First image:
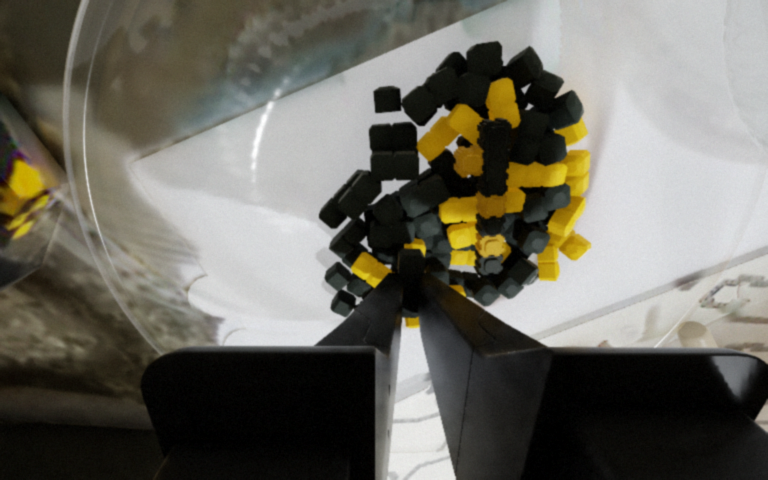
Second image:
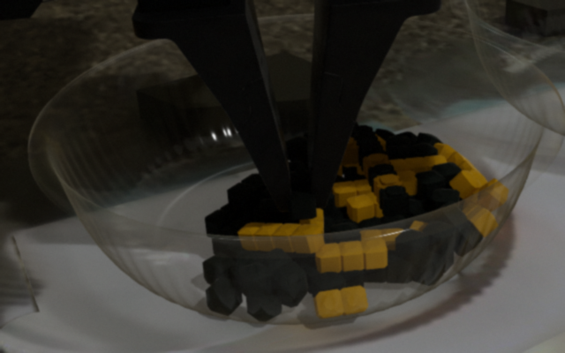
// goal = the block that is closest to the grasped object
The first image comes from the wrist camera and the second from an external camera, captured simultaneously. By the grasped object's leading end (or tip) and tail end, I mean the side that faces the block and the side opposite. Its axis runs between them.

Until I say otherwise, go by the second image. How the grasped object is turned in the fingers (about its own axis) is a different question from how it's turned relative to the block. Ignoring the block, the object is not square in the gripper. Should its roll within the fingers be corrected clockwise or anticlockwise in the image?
Anticlockwise
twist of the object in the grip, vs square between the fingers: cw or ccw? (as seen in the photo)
cw
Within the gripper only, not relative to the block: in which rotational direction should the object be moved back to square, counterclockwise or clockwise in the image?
Counterclockwise
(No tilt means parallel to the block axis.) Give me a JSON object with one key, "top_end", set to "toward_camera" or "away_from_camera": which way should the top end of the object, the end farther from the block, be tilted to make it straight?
{"top_end": "toward_camera"}
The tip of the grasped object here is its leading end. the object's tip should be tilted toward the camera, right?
no
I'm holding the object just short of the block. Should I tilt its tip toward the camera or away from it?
Away from the camera.
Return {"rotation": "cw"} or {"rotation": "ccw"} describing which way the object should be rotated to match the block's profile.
{"rotation": "cw"}
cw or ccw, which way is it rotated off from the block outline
ccw
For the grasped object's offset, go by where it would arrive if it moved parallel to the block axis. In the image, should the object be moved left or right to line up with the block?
Right
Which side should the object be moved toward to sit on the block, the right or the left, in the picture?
right
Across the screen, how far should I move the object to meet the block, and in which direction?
2.4 mm to the right
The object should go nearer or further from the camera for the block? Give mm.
Further, 2.8 mm.
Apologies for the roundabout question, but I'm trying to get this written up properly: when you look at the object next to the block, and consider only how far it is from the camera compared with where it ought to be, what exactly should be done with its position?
Move it farther from the camera
